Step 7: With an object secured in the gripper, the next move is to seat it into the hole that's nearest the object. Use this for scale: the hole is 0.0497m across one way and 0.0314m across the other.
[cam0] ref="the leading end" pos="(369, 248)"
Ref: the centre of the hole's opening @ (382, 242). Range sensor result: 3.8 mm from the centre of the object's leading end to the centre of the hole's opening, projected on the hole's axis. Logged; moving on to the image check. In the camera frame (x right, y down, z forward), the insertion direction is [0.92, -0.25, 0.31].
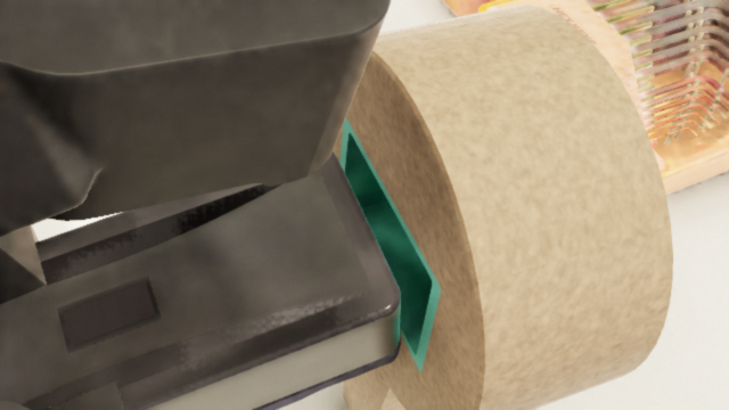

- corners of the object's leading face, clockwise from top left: (333, 143), (407, 301), (404, 349), (339, 205)
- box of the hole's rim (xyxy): [341, 129, 434, 356]
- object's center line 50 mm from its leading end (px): (174, 321)
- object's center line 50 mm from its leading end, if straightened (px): (168, 305)
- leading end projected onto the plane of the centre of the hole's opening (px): (383, 243)
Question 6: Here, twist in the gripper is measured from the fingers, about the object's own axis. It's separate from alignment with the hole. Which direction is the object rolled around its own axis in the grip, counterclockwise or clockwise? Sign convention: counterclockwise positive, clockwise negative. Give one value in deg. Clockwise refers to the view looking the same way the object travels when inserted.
4
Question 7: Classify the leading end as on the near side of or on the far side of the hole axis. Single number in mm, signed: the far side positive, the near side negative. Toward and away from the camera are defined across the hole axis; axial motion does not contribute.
-1
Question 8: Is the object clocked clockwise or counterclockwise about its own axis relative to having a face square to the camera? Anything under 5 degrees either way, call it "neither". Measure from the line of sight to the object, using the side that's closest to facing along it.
counterclockwise
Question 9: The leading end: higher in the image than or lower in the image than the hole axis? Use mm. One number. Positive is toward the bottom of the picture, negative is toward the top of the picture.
1
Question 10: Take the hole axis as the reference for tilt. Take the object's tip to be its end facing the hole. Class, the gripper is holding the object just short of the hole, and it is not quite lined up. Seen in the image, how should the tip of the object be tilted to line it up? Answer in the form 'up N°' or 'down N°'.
down 5°
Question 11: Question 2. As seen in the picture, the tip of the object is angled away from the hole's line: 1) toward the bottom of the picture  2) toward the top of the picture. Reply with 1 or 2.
2
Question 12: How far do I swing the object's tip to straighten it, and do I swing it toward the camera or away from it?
8°, away from the camera
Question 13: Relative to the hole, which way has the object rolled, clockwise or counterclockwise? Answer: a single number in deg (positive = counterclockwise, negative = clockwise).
-7
